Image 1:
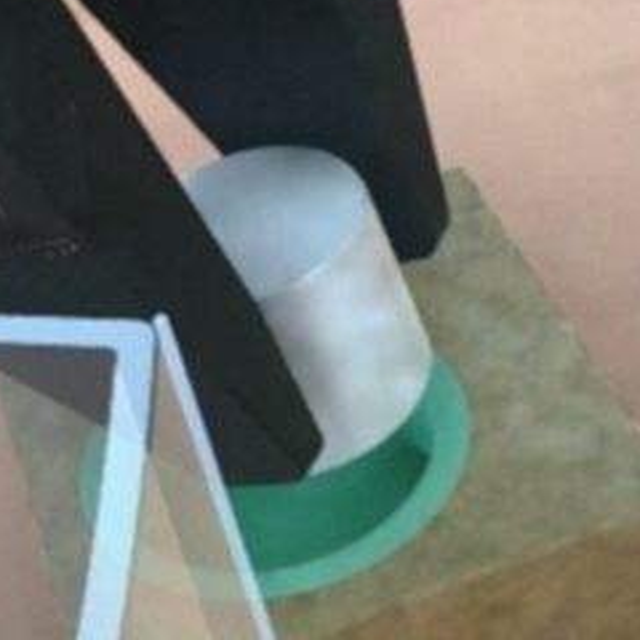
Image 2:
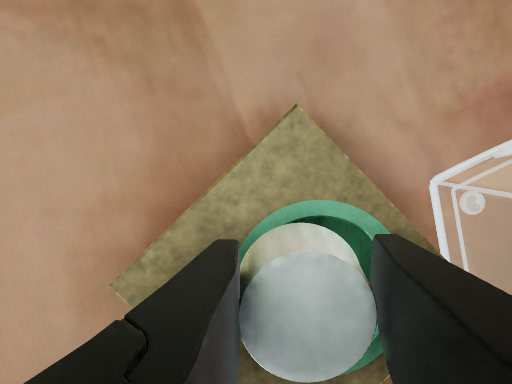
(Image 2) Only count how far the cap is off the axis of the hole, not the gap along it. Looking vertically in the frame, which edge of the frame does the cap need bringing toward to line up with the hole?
The bottom edge
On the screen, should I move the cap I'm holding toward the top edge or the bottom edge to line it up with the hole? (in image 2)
bottom
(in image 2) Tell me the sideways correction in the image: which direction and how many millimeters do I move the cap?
Right, 4 mm
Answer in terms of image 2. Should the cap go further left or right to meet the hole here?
right
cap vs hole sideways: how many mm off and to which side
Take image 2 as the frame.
4 mm, left
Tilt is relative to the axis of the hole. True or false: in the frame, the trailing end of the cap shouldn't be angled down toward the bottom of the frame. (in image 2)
True
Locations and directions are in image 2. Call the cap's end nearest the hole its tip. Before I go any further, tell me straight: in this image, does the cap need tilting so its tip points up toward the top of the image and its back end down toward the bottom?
No
